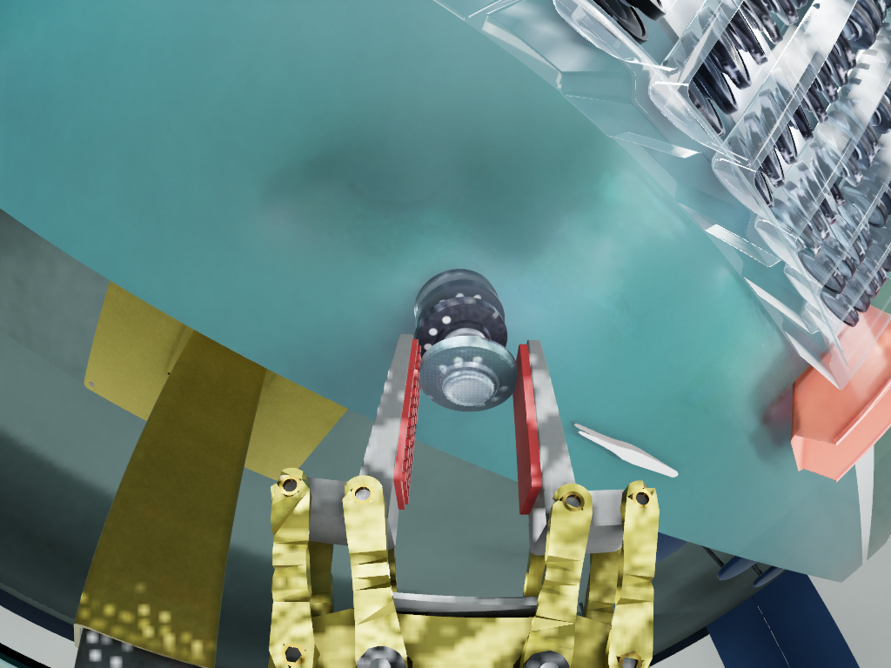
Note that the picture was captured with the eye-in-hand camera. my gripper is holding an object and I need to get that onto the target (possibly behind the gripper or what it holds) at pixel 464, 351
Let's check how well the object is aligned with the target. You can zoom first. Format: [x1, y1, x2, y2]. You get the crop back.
[380, 280, 520, 420]
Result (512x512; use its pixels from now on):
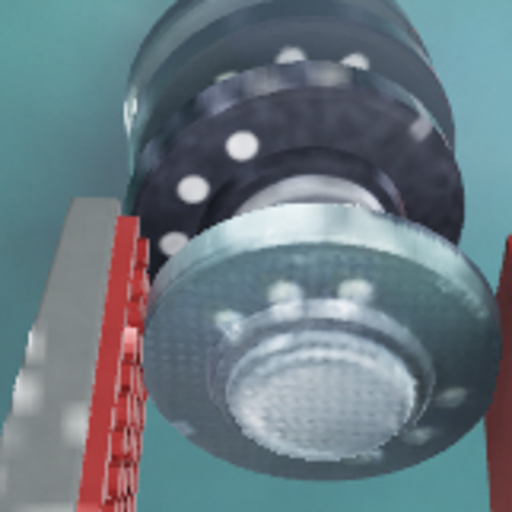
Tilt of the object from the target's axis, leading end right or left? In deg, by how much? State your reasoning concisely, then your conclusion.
Leading end at [321, 332]
10 mm back along its center line: [319, 408]
If it were straight, that would be at [342, 396]
The difference has a component of 26.0 px left
At about 10.42 px/mm, that's 26.0 / 10.42 = 2.5 mm
Its rear end leans asin(2.5 / 10) = 14° that way, so its leading end points right
Answer: right, 14 degrees
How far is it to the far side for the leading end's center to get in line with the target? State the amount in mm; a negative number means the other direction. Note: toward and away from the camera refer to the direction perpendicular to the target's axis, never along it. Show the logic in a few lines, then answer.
Leading end at [321, 332], target at [308, 259]
Gap along the axis ≈ 7.0 mm
Pushed straight on, it lands at [308, 291]
Its miss has a component of 30.9 px to the far side
Scale that way ≈ 7.66 px/mm
Offset = 30.9 / 7.66 = 4.0 mm
Answer: -4.0
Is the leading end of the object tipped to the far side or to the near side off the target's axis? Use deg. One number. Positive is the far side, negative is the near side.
-6
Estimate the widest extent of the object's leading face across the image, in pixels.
359 px
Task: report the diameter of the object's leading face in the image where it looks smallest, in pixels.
245 px
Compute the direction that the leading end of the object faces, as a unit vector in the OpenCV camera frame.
[0.06, -0.67, 0.74]
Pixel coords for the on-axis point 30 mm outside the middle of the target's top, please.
[373, 454]
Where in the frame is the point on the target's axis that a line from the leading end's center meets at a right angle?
[321, 300]
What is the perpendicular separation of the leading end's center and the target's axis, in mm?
4.2 mm
